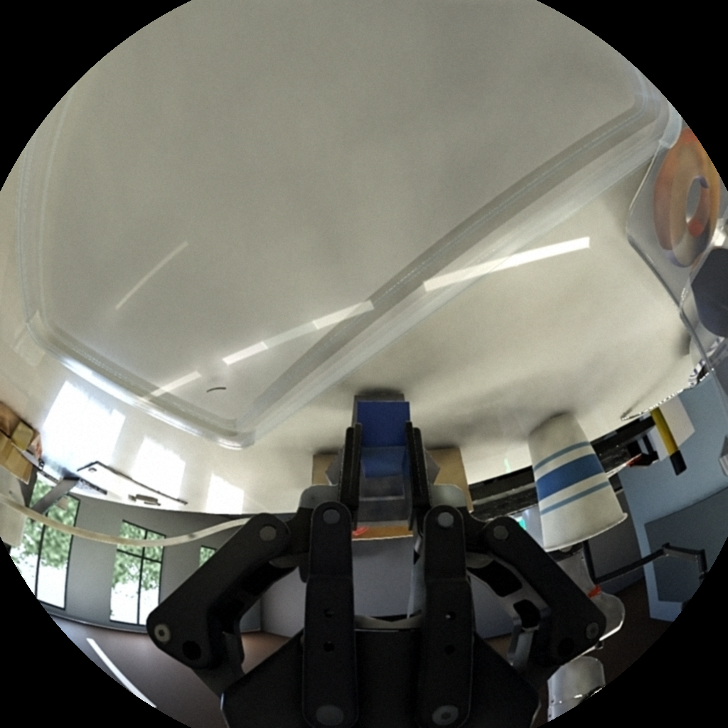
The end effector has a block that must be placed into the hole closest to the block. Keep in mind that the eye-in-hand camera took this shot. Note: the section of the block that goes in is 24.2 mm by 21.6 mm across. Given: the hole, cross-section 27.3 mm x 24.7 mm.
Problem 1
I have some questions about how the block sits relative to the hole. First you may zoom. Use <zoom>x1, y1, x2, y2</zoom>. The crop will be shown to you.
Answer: <zoom>330, 390, 470, 530</zoom>
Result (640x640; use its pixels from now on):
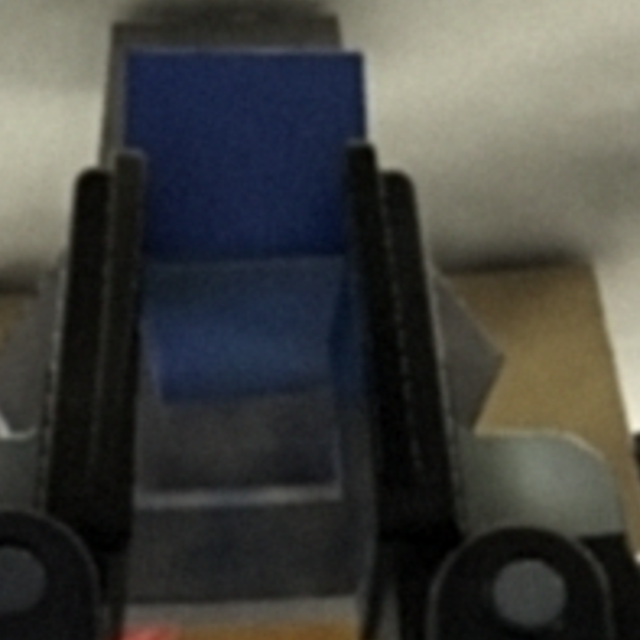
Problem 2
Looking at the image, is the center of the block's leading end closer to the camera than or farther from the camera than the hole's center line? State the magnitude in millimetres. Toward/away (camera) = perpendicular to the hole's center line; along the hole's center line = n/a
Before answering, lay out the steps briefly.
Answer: Leading end at [247, 306], hole at [243, 373]
Gap along the axis ≈ 7.5 mm
Pushed straight in, it lands at [246, 331]
Its miss has a component of 41.9 px farther from the camera
Scale that way ≈ 8.15 px/mm
Offset = 41.9 / 8.15 = 5.1 mm
Answer: farther, 5.1 mm
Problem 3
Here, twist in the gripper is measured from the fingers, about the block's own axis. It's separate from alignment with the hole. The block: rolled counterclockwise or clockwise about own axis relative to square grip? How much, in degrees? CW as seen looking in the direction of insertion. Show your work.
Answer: Across its leading end, its midline runs from [154, 311] to [339, 300]
Square in the fingers, that would run from [154, 306] to [340, 305]
So it's rolled about 4° counterclockwise
Answer: counterclockwise, 4°
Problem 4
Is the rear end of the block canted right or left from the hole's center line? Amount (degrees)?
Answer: left, 1°
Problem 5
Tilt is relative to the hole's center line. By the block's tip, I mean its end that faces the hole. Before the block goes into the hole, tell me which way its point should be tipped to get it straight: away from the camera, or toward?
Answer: Away
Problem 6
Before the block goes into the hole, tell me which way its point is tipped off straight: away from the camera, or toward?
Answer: Toward
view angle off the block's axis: 32°
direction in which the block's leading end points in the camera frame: [0.05, 0.78, 0.63]
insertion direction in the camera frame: [0.04, 0.67, 0.74]
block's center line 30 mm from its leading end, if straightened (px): [255, 176]
